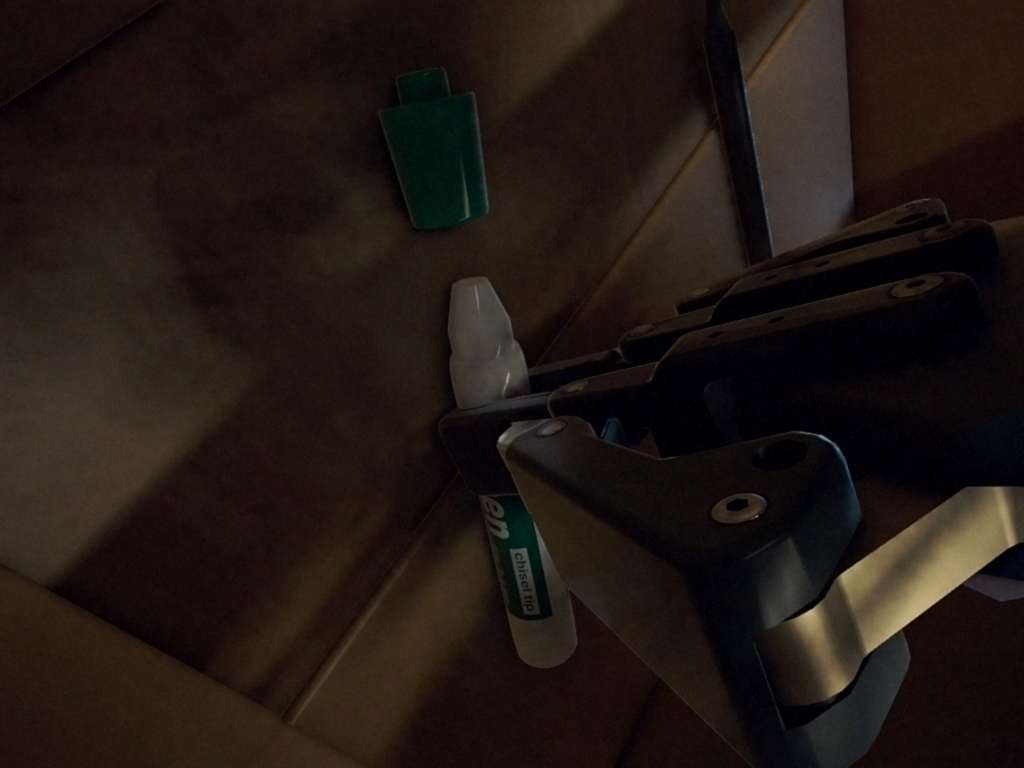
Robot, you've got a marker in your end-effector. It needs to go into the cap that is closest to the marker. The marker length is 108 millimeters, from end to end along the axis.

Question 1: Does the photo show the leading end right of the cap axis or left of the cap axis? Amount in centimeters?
0.1 cm right

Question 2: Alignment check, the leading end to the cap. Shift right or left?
left

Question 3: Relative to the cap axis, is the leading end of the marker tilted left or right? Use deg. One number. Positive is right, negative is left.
0

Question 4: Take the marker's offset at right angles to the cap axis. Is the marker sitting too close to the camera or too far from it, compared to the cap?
Too far

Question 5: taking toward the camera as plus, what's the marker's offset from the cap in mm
-3 mm
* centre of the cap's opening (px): (451, 218)
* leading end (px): (469, 282)
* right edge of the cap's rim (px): (486, 211)
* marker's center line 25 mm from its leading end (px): (491, 383)
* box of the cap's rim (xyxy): [417, 210, 485, 227]
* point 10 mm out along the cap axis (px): (461, 265)
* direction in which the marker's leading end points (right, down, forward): [-0.18, -0.90, -0.40]
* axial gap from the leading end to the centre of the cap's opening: 1.5 cm
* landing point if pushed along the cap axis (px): (455, 215)
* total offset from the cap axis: 0.3 cm
